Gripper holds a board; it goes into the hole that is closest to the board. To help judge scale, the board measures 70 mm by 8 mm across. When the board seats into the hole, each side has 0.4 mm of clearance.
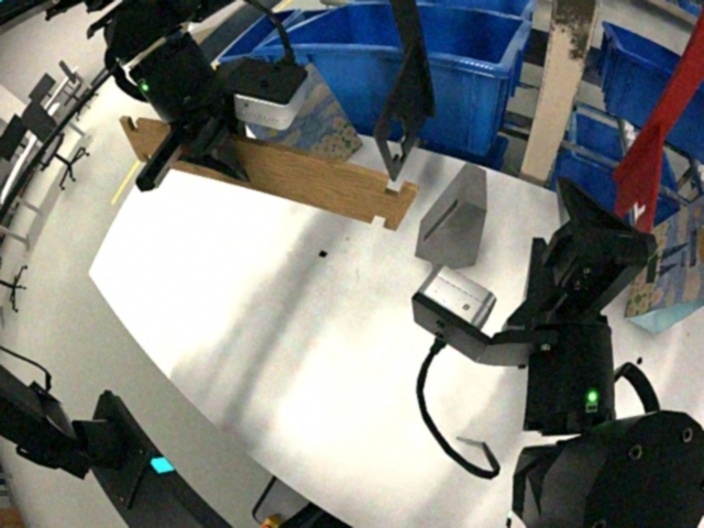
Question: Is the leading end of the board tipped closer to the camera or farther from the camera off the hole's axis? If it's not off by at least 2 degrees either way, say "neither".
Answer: closer
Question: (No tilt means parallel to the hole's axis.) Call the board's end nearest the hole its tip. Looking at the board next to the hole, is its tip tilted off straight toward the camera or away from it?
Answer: Its tip is tilted off toward the camera.
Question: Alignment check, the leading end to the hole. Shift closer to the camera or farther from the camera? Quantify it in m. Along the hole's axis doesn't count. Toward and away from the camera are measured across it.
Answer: Hard to tell from this view: probably between 0.0090 m closer and 0.0050 m farther. I'd look again from closer, or from another side.
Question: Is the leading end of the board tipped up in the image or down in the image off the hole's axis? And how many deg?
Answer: 2 degrees up
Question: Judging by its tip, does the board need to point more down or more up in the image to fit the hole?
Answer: down
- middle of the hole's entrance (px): (439, 221)
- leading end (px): (406, 210)
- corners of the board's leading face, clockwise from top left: (420, 184), (418, 191), (395, 232), (397, 225)
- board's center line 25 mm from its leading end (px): (381, 202)
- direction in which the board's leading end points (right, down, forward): [0.96, 0.29, 0.04]
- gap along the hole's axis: 0.0329 m
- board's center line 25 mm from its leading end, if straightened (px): (381, 201)
